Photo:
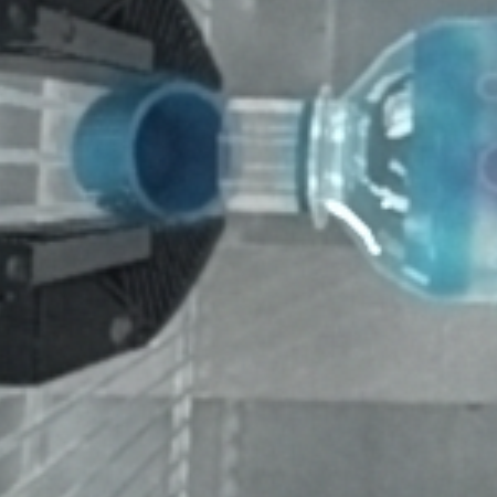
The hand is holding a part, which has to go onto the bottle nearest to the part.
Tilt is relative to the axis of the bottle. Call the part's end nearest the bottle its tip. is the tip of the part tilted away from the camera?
no
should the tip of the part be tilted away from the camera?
yes
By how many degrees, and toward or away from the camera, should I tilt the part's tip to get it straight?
32 degrees, away from the camera.
